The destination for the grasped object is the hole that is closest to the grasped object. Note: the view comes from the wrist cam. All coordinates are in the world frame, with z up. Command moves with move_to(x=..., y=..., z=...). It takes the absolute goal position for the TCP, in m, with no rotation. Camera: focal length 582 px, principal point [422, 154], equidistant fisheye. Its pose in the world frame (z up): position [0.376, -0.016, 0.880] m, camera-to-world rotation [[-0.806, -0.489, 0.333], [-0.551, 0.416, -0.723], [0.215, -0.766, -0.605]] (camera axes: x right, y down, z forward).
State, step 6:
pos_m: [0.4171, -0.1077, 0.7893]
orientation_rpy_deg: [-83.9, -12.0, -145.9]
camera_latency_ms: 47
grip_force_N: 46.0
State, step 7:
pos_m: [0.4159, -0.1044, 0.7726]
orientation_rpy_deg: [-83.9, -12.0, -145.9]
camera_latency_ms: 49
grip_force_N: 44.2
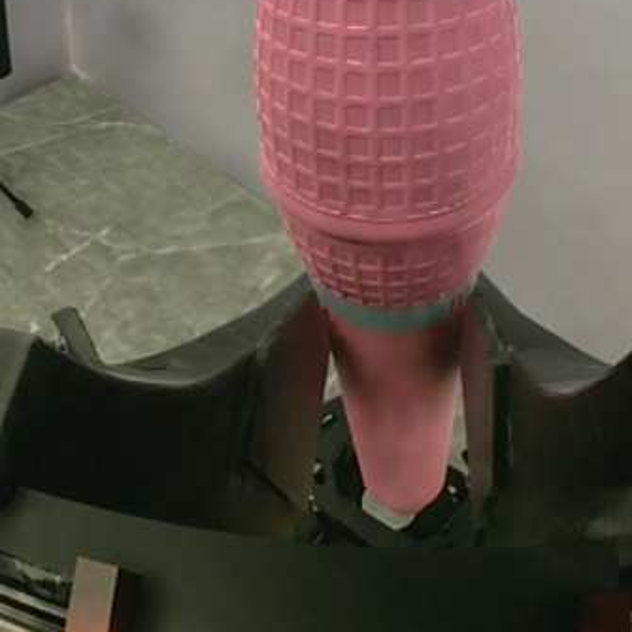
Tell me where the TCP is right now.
[0.4159, -0.1044, 0.7726]

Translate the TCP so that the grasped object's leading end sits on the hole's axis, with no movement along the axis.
move_to(x=0.4217, y=-0.1087, z=0.7726)

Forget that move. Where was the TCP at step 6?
[0.4171, -0.1077, 0.7893]

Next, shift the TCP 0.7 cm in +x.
move_to(x=0.4229, y=-0.1044, z=0.7726)

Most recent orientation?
[-83.9, -12.0, -145.9]
